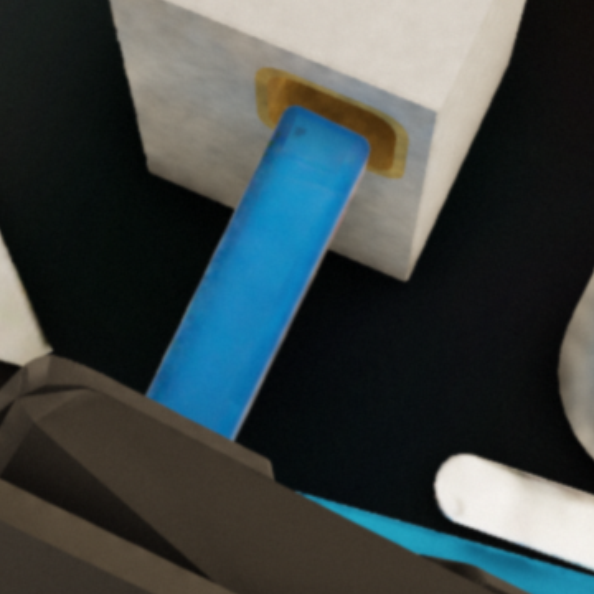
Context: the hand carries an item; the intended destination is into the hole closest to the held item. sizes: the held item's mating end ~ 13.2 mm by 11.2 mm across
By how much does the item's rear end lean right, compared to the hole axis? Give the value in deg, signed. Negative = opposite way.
+0.4
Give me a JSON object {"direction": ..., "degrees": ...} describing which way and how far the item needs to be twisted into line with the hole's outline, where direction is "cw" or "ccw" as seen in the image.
{"direction": "ccw", "degrees": 3.7}
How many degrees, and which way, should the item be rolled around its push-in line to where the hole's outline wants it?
3.7° counterclockwise.
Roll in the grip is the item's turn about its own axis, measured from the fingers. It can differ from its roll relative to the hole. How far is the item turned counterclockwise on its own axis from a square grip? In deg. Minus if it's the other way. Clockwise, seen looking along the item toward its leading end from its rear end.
+17.8
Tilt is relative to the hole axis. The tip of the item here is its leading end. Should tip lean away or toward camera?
toward
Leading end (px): (328, 131)
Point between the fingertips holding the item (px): (129, 540)
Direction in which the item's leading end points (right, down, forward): [0.40, -0.84, 0.38]
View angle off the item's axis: 61.2 deg
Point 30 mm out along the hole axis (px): (236, 312)
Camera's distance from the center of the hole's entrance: 21.3 cm
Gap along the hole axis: 1.1 mm
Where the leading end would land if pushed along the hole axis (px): (332, 124)
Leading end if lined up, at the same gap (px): (327, 130)
